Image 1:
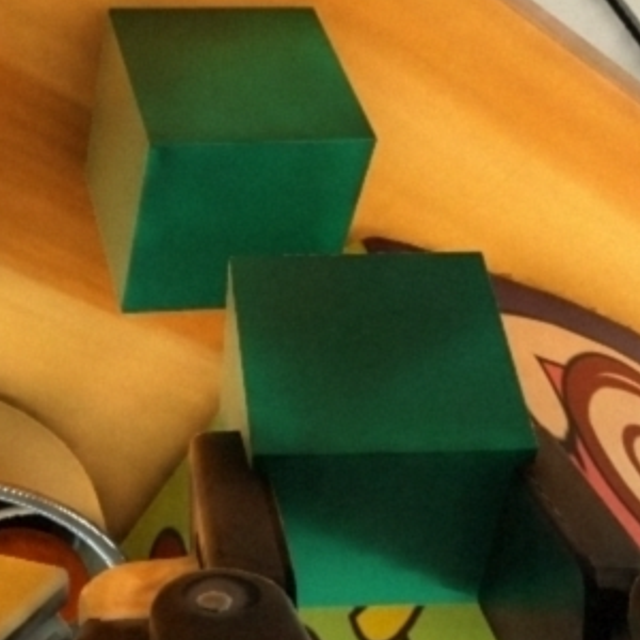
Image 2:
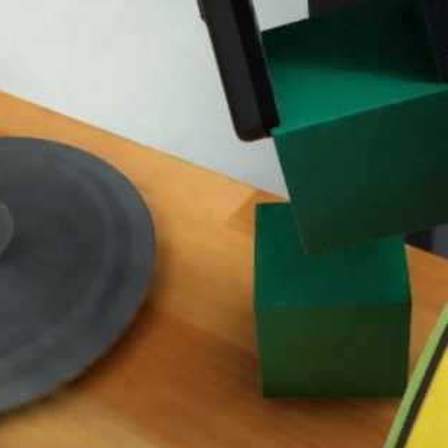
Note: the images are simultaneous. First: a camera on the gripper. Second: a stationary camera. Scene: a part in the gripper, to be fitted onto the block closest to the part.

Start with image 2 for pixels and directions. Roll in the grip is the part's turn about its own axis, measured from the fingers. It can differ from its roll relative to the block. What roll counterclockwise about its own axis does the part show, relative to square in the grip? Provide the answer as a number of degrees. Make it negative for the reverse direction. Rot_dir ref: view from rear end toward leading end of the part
-0.2

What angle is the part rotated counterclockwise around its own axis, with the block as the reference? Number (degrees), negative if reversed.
+7.3

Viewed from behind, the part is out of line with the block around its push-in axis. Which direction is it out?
Counterclockwise

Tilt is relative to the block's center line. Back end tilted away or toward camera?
toward

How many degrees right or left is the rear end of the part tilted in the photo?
8.8° left.

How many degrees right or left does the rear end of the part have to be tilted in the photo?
8.8° right.

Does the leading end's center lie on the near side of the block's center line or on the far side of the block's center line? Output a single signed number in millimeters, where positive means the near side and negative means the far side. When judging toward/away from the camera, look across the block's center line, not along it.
+1.0

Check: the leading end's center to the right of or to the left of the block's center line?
right

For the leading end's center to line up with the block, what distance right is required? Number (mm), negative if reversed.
-8.2
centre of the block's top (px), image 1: (245, 230)
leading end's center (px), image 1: (343, 336)
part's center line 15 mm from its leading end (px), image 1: (361, 432)
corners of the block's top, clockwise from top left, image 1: (149, 143), (380, 137), (328, 306), (119, 316)
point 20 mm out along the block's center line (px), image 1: (286, 342)
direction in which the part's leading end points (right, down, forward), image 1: [-0.03, -0.72, 0.70]
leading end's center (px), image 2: (373, 183)
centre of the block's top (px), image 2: (328, 249)
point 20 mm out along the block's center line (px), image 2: (326, 173)
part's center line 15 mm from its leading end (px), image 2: (360, 122)
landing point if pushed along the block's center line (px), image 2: (372, 253)
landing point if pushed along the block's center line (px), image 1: (303, 236)
